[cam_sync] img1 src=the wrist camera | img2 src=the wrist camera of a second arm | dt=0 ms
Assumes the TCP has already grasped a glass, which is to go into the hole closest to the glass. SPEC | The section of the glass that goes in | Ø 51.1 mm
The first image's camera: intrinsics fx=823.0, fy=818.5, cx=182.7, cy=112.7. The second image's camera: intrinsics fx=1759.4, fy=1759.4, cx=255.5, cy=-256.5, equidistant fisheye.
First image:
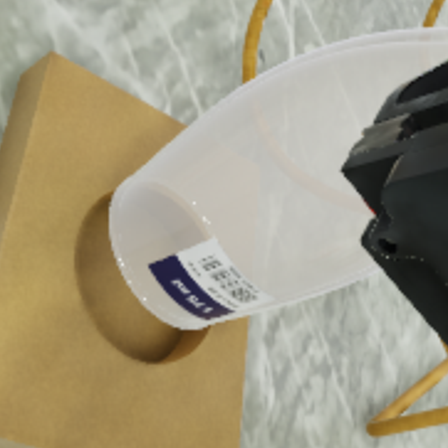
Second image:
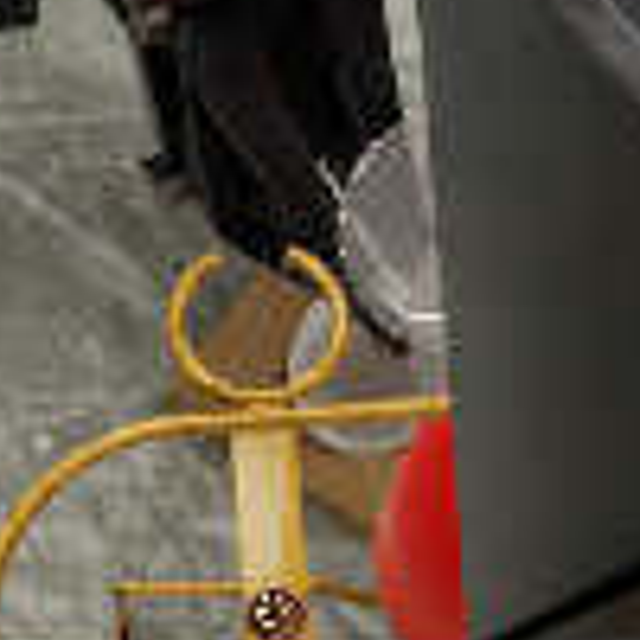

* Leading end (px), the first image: (168, 250)
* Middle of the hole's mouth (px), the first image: (150, 271)
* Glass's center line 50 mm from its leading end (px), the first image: (304, 177)
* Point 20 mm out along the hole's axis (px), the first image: (194, 254)
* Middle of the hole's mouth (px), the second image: (345, 389)
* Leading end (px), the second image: (357, 389)
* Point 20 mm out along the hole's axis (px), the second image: (347, 369)
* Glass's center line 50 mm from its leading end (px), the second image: (377, 363)
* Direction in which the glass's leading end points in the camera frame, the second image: [-0.08, 0.52, 0.85]
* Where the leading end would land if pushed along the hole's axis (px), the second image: (356, 396)
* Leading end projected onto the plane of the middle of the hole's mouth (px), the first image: (153, 256)

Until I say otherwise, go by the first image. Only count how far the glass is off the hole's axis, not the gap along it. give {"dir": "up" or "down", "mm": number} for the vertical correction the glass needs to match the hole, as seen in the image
{"dir": "down", "mm": 3.9}

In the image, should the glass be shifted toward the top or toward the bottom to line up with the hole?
Toward the bottom

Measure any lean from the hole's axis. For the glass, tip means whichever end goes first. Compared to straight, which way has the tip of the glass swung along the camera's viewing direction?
Toward the camera

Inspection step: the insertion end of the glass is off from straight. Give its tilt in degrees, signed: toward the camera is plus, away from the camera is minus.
11.1°

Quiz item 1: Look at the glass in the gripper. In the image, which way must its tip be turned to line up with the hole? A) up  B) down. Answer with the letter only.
A

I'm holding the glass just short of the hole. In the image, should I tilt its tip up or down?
Up

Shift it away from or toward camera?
Toward

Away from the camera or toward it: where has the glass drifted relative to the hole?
Away from it
